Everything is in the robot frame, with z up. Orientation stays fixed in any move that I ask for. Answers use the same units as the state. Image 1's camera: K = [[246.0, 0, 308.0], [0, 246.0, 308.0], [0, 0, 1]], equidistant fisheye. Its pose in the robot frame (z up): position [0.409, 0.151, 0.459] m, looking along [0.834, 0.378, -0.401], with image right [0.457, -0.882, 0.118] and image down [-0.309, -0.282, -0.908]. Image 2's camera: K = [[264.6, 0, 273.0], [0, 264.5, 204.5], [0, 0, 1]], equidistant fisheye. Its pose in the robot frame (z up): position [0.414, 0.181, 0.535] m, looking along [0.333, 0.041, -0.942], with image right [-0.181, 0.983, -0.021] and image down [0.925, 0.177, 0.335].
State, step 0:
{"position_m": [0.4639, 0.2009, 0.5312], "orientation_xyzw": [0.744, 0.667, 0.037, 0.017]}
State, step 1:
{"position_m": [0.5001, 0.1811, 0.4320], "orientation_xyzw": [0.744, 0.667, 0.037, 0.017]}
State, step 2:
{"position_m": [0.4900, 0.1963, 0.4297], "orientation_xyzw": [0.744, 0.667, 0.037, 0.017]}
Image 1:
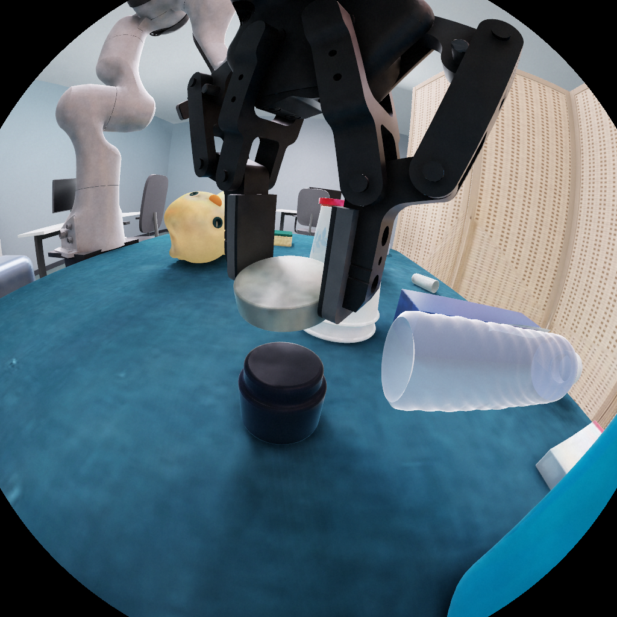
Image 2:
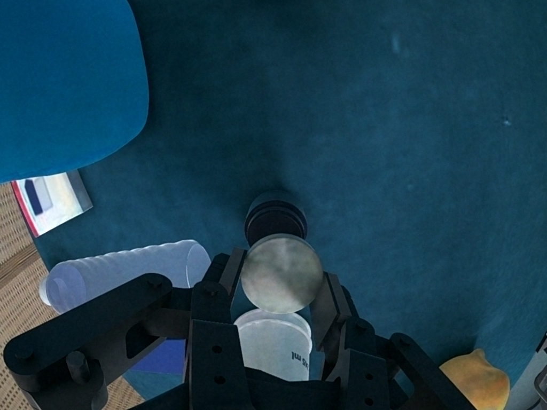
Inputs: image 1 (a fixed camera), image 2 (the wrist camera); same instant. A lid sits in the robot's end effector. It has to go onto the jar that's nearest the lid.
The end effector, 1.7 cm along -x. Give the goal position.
[0.4730, 0.1963, 0.4297]

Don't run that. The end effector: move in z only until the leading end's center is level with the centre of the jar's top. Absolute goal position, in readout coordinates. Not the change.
[0.4900, 0.1963, 0.4037]

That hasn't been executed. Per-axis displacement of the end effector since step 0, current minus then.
[0.0261, -0.0046, -0.1015]
